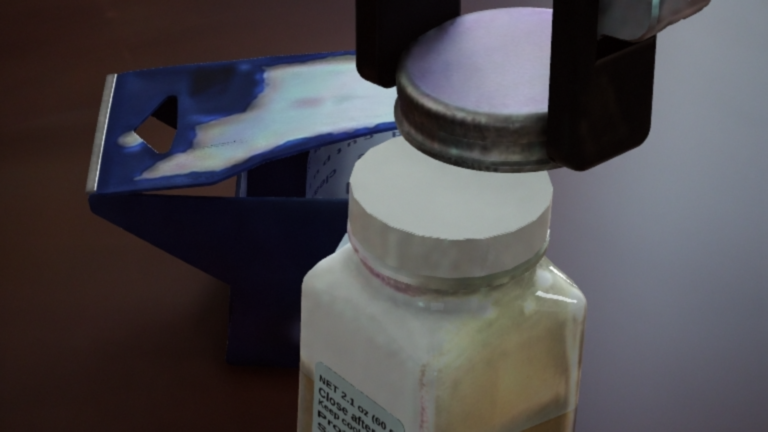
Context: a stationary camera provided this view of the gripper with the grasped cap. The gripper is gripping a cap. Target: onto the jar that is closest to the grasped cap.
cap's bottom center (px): (517, 112)
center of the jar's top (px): (451, 183)
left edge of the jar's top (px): (349, 176)
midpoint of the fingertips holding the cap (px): (497, 120)
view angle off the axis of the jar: 58 deg
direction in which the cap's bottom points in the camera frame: [0.05, 0.85, 0.52]
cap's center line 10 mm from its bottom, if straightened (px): (520, 64)
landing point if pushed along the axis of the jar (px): (507, 232)

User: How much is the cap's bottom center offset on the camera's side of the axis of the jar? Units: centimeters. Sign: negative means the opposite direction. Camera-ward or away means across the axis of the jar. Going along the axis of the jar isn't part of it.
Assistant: 1.6

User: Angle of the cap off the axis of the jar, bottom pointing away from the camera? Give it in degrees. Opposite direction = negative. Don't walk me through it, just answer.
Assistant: -1

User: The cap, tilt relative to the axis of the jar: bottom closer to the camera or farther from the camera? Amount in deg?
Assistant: 1 deg closer

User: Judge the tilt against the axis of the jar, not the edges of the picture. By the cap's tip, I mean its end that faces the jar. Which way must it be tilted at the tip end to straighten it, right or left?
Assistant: left

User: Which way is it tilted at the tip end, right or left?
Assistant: right
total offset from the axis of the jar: 1.9 cm
